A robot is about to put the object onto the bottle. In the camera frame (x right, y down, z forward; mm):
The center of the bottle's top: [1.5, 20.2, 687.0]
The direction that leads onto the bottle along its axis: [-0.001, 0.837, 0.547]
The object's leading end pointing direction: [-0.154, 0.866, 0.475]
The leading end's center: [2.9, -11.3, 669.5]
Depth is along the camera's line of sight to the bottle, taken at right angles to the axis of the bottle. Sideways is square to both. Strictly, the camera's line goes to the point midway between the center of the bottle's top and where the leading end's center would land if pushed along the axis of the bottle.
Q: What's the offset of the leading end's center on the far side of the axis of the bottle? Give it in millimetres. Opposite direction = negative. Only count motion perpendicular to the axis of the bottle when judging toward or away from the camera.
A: 2.6
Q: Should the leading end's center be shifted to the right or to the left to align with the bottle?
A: left
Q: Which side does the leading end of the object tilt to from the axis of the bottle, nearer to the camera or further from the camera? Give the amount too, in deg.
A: 4° nearer
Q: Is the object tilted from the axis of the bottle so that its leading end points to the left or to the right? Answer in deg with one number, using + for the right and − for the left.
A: -9
